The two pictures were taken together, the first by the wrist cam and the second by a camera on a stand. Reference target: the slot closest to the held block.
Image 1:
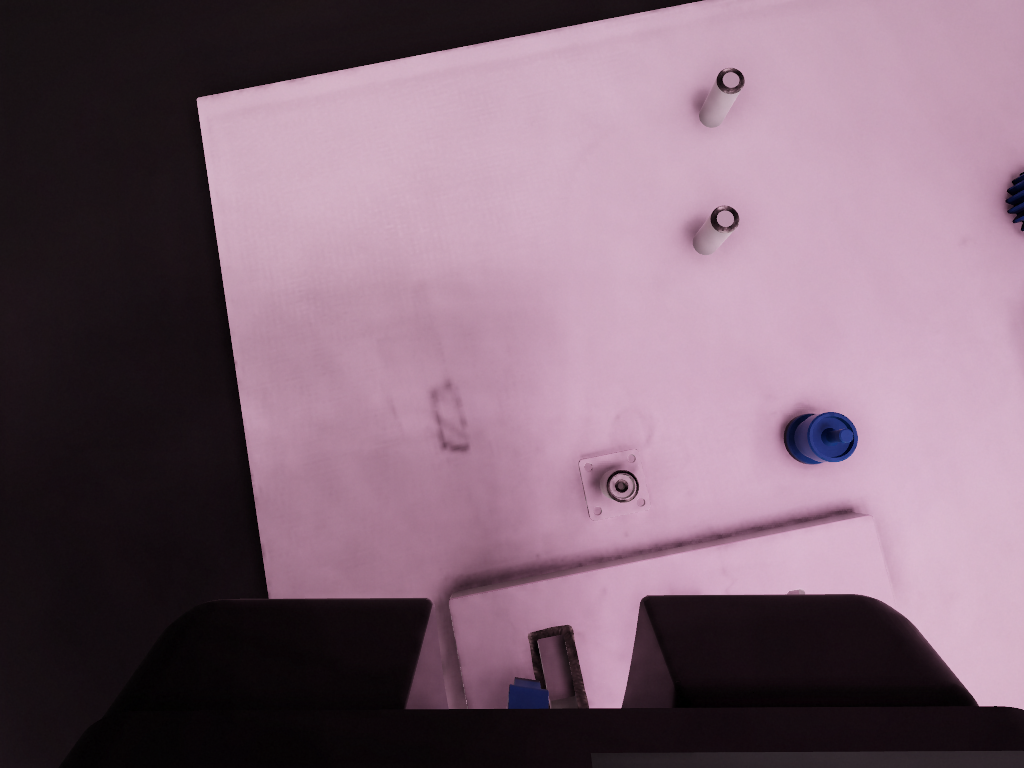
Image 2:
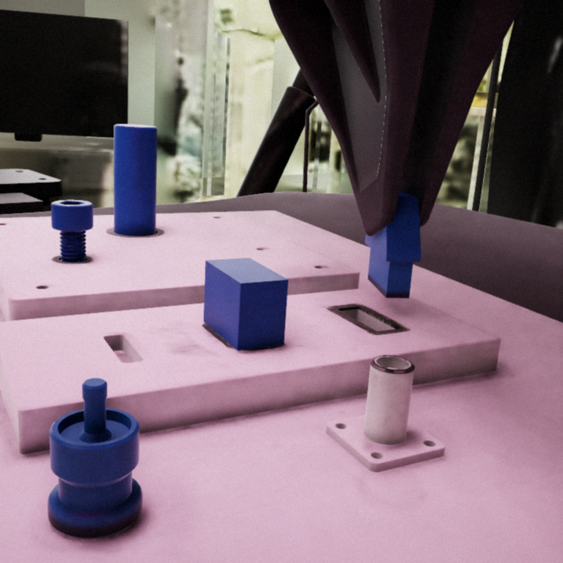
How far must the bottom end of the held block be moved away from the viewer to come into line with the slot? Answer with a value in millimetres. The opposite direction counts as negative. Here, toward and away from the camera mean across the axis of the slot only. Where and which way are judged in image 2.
-11.7

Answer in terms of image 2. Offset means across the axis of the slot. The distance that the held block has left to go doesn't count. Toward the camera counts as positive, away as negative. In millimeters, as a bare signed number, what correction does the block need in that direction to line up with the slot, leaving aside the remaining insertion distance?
11.7

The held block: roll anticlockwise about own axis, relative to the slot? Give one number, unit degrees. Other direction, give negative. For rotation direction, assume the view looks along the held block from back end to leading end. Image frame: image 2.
-19

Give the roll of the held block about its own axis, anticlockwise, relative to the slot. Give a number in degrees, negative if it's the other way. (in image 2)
-19

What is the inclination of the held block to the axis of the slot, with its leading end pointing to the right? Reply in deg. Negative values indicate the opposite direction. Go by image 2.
0

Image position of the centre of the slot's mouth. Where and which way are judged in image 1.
[557, 674]

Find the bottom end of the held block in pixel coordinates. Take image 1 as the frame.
[522, 716]

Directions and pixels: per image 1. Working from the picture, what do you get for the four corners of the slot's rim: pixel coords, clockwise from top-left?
[536, 639], [564, 633], [579, 709], [551, 715]

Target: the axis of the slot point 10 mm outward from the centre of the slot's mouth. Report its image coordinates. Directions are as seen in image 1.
[559, 687]

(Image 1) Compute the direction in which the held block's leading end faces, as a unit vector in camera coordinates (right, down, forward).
[0.00, 0.13, 0.99]

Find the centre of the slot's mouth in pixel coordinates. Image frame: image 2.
[367, 318]

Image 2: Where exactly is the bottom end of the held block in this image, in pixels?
[387, 288]

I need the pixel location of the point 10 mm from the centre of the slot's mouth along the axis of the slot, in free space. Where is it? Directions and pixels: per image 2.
[370, 282]

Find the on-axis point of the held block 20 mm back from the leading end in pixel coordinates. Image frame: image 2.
[394, 217]

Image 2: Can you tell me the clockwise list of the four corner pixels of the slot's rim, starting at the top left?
[336, 308], [358, 306], [400, 328], [377, 331]

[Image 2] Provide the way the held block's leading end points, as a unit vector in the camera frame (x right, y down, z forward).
[-0.05, 0.96, 0.27]

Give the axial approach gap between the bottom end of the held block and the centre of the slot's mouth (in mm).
5.6 mm

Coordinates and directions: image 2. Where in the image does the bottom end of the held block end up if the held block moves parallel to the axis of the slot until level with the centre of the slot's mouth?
[385, 307]

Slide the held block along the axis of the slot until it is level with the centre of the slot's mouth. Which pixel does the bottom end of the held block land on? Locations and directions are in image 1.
[522, 708]

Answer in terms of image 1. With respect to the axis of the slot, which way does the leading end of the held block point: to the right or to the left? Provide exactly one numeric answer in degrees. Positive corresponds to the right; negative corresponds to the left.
-1

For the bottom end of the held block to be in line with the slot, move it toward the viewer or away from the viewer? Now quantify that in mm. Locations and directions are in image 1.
toward, 7.8 mm

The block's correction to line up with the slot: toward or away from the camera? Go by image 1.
Toward
